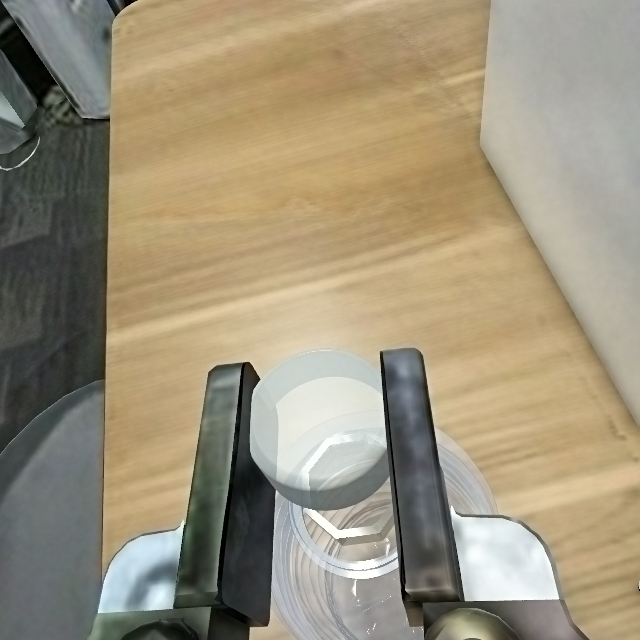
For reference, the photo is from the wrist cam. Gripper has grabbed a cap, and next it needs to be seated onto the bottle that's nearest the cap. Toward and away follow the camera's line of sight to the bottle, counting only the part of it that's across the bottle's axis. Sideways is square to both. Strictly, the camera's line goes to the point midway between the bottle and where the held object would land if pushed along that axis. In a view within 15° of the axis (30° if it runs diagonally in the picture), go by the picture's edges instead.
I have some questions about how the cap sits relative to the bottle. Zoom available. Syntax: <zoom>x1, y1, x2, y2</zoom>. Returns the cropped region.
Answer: <zoom>190, 320, 470, 600</zoom>
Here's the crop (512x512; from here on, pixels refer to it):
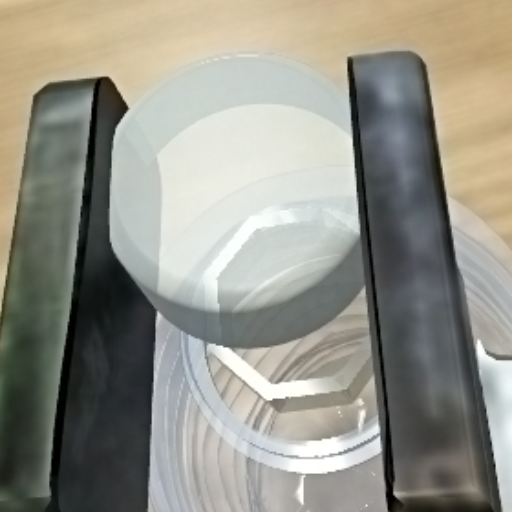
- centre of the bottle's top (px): [295, 298]
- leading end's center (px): [253, 216]
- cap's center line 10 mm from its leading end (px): [235, 170]
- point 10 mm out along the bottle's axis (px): [280, 270]
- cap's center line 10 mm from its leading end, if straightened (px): [234, 179]
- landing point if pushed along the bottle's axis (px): [270, 250]
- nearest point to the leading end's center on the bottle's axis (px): [280, 268]
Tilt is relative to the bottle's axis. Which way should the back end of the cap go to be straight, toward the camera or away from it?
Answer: Toward the camera, by 4°.
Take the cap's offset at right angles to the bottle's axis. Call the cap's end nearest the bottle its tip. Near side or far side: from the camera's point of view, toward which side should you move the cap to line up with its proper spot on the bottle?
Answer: Near side
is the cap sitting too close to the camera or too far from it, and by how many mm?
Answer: too far from the camera, 6 mm
